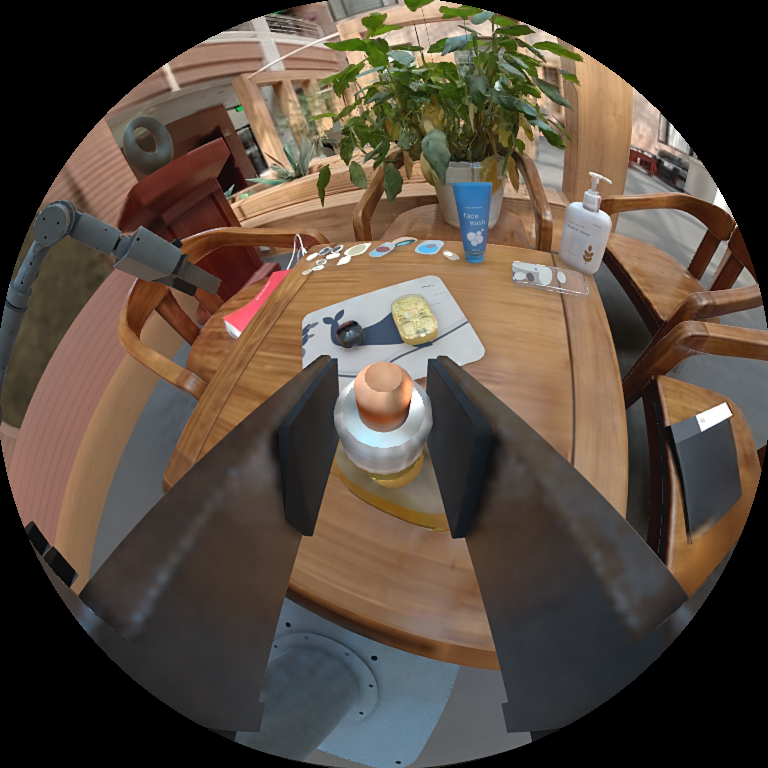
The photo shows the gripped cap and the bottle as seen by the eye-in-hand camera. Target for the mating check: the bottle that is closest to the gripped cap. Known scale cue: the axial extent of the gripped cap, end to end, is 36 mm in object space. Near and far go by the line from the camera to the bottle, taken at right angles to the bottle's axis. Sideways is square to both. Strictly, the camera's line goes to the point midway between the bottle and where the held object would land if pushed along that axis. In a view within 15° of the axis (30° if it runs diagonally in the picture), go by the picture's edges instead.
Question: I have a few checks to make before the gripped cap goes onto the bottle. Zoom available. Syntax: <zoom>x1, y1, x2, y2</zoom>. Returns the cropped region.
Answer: <zoom>260, 350, 440, 530</zoom>
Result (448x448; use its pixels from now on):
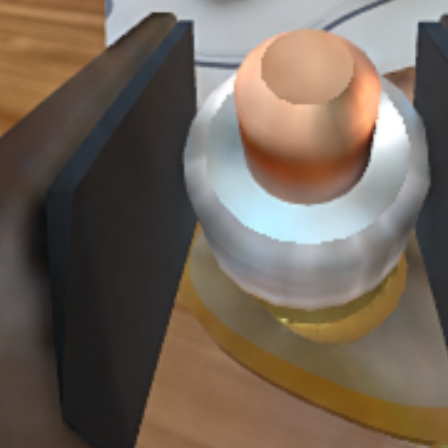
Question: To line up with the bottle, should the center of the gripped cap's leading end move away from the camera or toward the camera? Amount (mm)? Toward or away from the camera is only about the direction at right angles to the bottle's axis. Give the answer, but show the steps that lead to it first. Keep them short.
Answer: Lower end at (307, 207), bottle at (316, 245)
Gap along the axis ≈ 5.9 mm
Pushed straight on, it lands at (315, 221)
Its miss has a component of 20.3 px away from the camera
Scale that way ≈ 5.98 px/mm
Offset = 20.3 / 5.98 = 3.4 mm
=> toward, 3.4 mm
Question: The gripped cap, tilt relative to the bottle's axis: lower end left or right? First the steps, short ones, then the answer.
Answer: Lower end at (307, 207)
30 mm back along its center line: (307, 98)
If it were straight, that would be at (247, 104)
The difference has a component of 54.2 px right
At about 9.29 px/mm, that's 54.2 / 9.29 = 5.8 mm
Its back end leans asin(5.8 / 30) = 11° that way, so its lower end points left
=> left
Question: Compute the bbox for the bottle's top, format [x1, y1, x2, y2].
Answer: [238, 170, 398, 325]
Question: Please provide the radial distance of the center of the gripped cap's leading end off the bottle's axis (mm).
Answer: 3.9 mm
